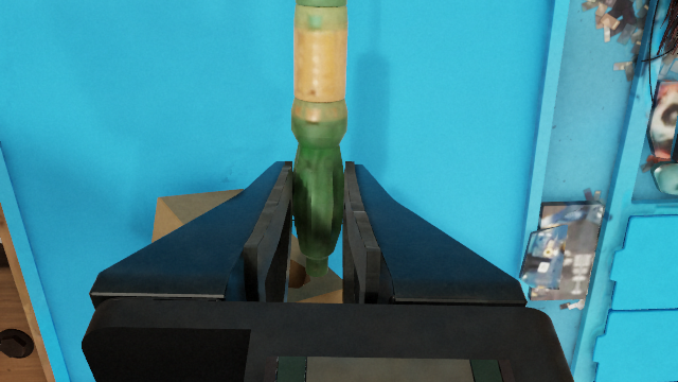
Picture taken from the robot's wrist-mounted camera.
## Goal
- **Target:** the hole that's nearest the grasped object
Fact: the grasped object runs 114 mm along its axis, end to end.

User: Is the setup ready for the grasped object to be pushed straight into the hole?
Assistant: No. Tilt the grasped object's back end 13° right, pivoting on its leading end. Shift the grasped object 9.6 mm left and 13.5 mm away from the camera. Then push it straight in.
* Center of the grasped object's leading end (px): (316, 271)
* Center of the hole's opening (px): (285, 272)
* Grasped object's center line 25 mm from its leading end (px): (318, 196)
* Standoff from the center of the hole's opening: 11.9 mm
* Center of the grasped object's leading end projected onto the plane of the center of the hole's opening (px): (307, 303)
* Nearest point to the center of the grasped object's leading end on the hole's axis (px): (292, 242)
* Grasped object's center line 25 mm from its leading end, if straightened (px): (337, 199)
